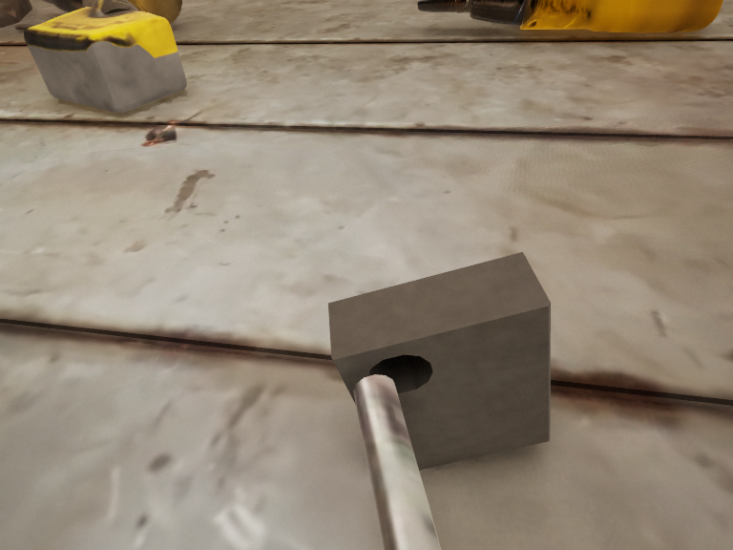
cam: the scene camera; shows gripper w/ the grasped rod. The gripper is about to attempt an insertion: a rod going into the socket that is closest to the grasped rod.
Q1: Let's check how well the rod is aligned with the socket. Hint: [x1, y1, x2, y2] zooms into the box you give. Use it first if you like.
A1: [250, 290, 450, 490]
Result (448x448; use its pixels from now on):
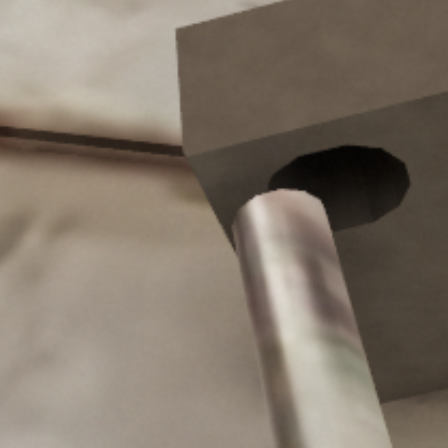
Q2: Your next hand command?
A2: Swing the rod's back end 4.0° further from the camera, pivoting on its leading end. Shift the rod 6.2 mm to the right and 4.2 mm further from the camera. Then push it straight in.
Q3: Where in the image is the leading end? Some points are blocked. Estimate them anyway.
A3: (279, 219)
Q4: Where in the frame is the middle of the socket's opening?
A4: (337, 190)
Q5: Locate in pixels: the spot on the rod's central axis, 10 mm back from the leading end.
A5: (292, 306)
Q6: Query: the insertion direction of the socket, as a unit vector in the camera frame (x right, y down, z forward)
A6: [-0.10, -0.66, 0.74]
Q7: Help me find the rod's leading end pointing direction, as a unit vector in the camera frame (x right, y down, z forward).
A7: [-0.10, -0.61, 0.79]
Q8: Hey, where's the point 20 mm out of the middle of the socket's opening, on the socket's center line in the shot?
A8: (371, 371)
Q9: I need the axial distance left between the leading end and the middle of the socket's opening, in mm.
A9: 5.3 mm
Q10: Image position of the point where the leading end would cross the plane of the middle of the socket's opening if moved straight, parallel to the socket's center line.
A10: (273, 176)
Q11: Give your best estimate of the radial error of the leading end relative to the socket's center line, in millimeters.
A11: 7.5 mm
